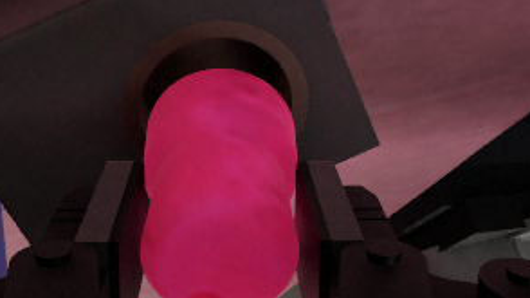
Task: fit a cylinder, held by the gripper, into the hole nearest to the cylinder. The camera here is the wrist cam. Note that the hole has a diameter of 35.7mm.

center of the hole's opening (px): [216, 107]
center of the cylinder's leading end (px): [221, 130]

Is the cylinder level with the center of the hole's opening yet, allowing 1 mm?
no
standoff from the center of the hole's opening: 7.8 mm
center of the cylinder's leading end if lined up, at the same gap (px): [220, 123]
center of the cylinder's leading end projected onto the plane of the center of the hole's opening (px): [217, 114]

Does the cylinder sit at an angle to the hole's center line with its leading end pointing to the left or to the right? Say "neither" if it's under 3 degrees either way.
right

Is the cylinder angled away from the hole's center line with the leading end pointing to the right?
yes

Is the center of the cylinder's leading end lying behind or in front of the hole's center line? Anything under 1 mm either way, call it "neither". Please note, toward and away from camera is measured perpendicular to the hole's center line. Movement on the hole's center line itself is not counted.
behind

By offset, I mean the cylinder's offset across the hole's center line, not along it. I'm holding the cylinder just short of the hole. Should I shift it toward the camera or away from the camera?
I should shift it toward the camera.

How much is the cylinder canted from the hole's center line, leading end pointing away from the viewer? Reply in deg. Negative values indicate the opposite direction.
1

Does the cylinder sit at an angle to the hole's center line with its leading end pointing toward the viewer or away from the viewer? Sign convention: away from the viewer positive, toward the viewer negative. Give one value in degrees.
1
